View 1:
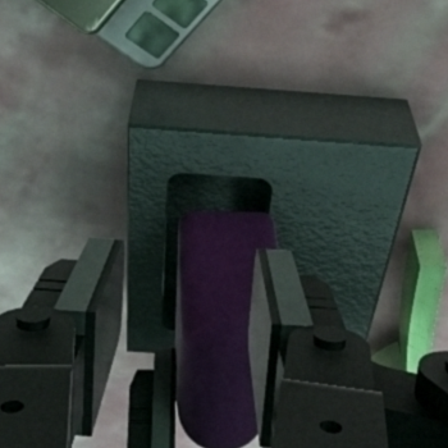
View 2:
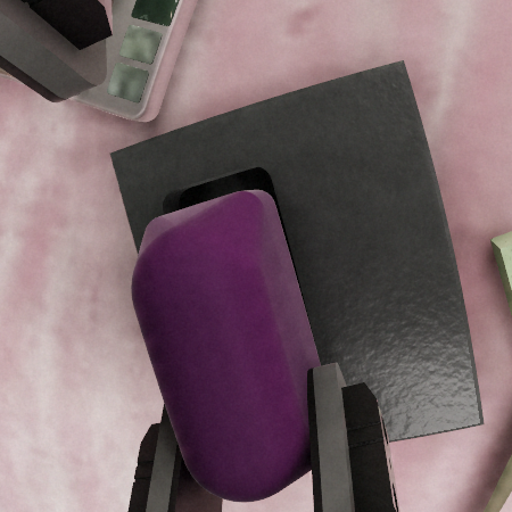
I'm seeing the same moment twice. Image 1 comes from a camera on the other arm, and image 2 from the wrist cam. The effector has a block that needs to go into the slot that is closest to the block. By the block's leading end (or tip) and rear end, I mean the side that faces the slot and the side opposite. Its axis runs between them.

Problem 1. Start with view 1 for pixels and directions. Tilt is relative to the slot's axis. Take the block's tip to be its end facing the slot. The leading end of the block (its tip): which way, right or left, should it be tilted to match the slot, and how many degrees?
Right, 3.7°
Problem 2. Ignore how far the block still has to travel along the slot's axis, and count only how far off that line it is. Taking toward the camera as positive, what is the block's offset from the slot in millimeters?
-4.9 mm
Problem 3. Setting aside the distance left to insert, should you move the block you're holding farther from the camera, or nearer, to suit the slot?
Nearer
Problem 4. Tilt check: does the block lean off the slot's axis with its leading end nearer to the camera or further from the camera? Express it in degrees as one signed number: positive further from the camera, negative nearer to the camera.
+0.5
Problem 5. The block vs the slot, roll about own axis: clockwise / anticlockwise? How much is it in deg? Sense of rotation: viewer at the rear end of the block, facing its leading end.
1.1° anticlockwise
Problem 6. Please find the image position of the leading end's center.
(221, 290)
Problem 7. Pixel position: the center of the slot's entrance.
(212, 260)
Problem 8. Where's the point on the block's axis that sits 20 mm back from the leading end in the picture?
(224, 340)
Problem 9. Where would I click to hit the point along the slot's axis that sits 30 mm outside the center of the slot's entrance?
(209, 334)
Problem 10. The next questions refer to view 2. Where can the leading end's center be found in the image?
(253, 326)
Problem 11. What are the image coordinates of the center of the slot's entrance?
(245, 302)
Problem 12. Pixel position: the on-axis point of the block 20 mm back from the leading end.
(234, 350)
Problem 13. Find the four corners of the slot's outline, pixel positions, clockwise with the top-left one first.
(158, 194), (266, 161), (331, 410), (226, 425)
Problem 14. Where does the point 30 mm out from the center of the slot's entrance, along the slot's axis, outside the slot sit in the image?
(206, 337)
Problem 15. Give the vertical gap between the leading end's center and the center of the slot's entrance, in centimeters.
0.81
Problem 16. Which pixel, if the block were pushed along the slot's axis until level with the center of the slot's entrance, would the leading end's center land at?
(261, 317)
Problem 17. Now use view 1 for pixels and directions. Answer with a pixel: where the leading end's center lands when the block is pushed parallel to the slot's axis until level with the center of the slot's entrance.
(221, 272)
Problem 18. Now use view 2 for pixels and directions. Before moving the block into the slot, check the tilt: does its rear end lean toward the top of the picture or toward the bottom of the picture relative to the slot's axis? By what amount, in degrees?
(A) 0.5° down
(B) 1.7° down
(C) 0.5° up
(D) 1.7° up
D
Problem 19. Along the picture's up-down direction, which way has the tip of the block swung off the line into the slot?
Downward
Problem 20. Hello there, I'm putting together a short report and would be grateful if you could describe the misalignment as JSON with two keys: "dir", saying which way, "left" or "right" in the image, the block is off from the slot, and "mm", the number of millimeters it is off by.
{"dir": "right", "mm": 4.4}
